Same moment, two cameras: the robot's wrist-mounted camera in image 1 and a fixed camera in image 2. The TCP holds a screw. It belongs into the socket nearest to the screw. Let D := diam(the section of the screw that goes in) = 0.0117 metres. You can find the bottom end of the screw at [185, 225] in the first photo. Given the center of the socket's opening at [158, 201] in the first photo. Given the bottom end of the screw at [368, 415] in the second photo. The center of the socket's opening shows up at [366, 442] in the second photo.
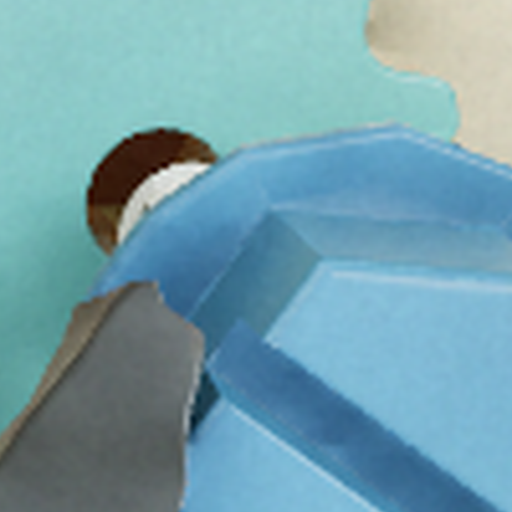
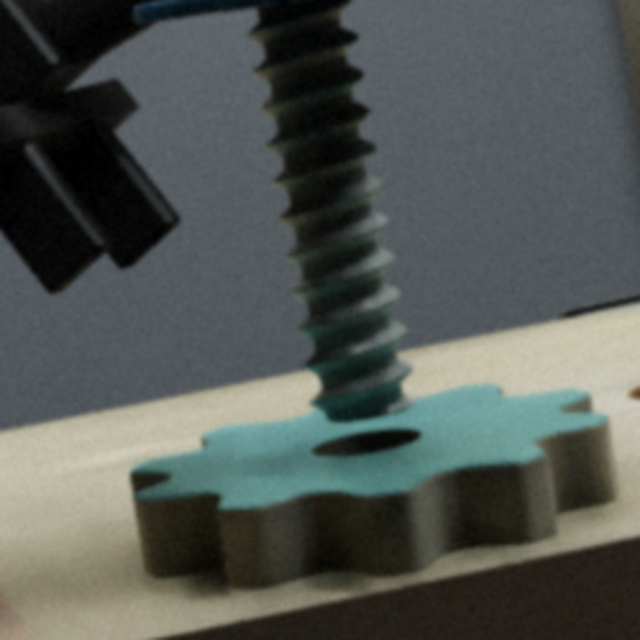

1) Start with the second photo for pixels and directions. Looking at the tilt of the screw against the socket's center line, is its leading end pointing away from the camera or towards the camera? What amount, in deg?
towards, 4°
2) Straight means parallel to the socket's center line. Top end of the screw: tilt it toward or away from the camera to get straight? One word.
toward
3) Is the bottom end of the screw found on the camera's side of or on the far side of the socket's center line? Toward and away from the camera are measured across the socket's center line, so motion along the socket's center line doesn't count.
camera's side
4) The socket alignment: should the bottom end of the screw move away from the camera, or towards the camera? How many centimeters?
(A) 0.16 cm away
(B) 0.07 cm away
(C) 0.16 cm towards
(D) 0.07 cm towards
A
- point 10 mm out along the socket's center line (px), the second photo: [352, 352]
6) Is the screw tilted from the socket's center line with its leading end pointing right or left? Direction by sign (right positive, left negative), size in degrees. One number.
1
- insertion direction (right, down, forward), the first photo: [-0.25, -0.14, 0.96]
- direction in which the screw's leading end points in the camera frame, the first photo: [-0.20, -0.07, 0.98]
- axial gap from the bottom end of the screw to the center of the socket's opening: 0.33 cm
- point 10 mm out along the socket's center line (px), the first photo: [190, 238]
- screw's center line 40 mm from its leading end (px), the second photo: [306, 49]
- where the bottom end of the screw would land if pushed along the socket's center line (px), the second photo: [372, 444]
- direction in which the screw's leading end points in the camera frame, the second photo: [0.17, 0.98, 0.09]
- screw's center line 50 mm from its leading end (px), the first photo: [369, 431]
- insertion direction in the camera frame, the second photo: [0.16, 0.97, 0.17]
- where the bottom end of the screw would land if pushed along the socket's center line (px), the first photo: [175, 213]
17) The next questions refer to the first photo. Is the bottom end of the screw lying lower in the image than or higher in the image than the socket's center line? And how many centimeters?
lower, 0.11 cm
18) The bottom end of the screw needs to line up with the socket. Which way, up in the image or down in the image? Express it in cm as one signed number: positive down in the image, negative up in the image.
-0.11
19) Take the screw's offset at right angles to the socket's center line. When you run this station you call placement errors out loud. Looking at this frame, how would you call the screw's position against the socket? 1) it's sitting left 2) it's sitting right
2
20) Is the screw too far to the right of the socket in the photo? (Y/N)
Y
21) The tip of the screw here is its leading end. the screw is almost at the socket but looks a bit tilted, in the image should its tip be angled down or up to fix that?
its tip should be angled up.
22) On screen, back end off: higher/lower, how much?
Higher, 4°
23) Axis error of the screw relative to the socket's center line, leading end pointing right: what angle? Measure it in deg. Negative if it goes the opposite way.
3
